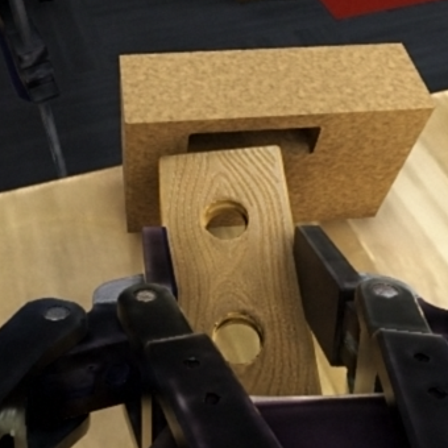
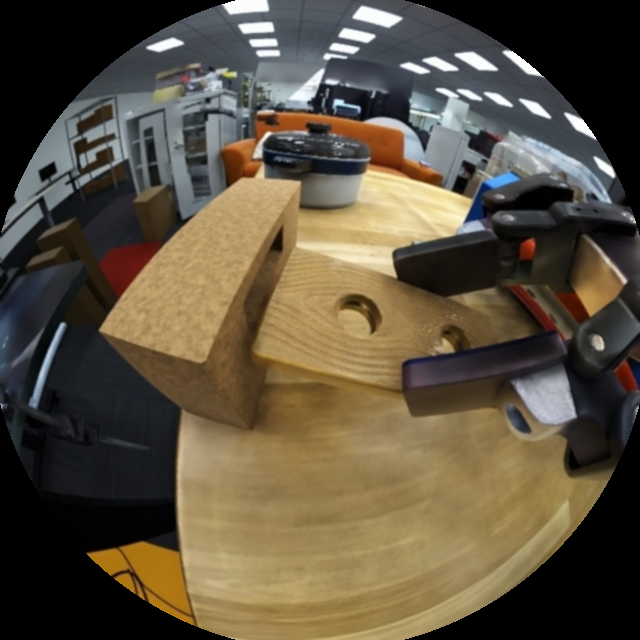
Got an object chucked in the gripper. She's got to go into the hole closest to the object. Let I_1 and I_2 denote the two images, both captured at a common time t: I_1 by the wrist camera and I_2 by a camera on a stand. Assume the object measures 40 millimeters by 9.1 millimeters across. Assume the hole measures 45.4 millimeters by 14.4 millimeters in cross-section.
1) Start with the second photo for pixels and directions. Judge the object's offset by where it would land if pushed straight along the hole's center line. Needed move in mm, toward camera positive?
-9.5 mm
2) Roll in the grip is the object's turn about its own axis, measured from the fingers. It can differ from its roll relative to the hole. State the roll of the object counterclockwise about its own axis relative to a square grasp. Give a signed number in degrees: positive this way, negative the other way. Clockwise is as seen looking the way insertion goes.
9
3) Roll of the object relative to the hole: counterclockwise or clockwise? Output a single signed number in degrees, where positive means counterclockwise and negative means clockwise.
9
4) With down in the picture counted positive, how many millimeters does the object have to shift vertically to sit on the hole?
-8.5 mm
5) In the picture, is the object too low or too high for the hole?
It's too low in the picture.
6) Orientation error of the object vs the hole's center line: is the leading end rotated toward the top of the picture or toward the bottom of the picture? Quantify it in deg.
7 deg up
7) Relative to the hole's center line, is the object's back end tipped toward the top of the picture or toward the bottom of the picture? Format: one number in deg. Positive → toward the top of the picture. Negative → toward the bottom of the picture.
-7
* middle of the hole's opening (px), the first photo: [252, 144]
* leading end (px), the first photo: [218, 156]
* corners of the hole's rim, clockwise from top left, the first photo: [188, 133], [322, 126], [312, 154], [186, 161]
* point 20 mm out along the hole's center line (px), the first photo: [265, 190]
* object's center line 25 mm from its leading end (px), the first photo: [225, 222]
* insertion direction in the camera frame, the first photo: [-0.09, -0.77, 0.63]
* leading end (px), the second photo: [271, 297]
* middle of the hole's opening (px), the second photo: [267, 270]
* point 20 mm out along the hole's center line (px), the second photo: [325, 279]
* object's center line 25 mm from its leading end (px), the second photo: [351, 320]
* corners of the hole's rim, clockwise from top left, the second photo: [283, 222], [282, 251], [249, 336], [242, 304]
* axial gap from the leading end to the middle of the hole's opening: 5.0 mm
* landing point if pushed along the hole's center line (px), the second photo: [256, 295]
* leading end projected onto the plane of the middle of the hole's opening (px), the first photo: [216, 145]
